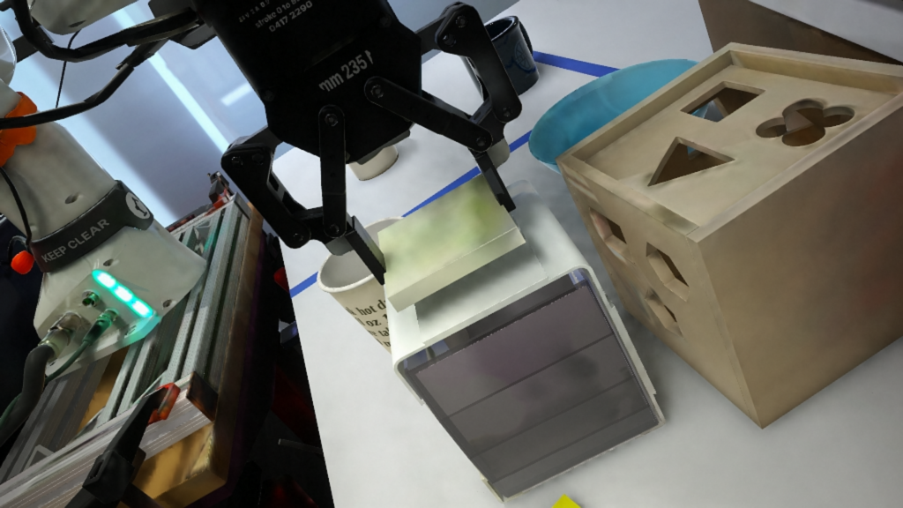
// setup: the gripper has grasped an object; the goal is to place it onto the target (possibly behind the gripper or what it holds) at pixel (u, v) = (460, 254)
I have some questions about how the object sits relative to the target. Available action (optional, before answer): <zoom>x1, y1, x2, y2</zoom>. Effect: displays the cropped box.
<zoom>310, 110, 640, 440</zoom>
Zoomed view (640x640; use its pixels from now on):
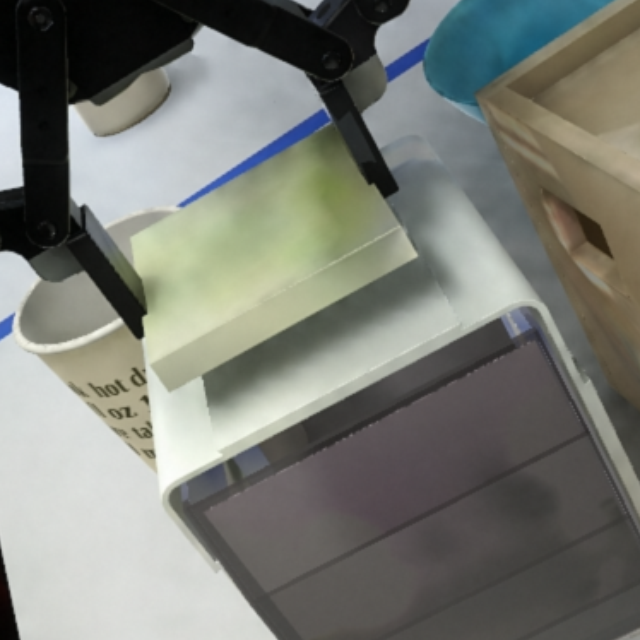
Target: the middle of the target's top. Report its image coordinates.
[291, 280]
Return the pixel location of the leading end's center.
[267, 259]
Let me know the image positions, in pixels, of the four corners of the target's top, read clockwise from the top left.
[165, 250], [358, 143], [463, 322], [202, 460]
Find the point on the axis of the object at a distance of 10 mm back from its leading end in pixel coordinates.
[250, 233]
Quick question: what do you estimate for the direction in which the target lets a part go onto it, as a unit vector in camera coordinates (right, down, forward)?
[0.46, 0.73, 0.50]
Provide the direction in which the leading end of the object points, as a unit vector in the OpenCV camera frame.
[0.48, 0.74, 0.48]
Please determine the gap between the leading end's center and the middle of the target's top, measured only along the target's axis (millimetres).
15.7 mm
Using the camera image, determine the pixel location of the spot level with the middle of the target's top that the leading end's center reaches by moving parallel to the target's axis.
[291, 298]
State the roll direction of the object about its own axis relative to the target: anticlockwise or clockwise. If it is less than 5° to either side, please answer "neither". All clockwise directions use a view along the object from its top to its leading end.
neither
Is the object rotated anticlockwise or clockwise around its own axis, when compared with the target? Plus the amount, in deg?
Anticlockwise, 1°
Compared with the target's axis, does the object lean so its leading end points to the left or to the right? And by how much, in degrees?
Right, 1°
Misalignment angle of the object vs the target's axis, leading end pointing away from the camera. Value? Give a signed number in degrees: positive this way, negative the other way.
-1
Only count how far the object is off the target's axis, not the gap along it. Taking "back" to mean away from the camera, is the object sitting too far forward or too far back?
too far forward
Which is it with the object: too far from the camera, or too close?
Too close to the camera, 9.0 mm.
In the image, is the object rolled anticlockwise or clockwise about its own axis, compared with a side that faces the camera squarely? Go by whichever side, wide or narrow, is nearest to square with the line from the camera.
Clockwise
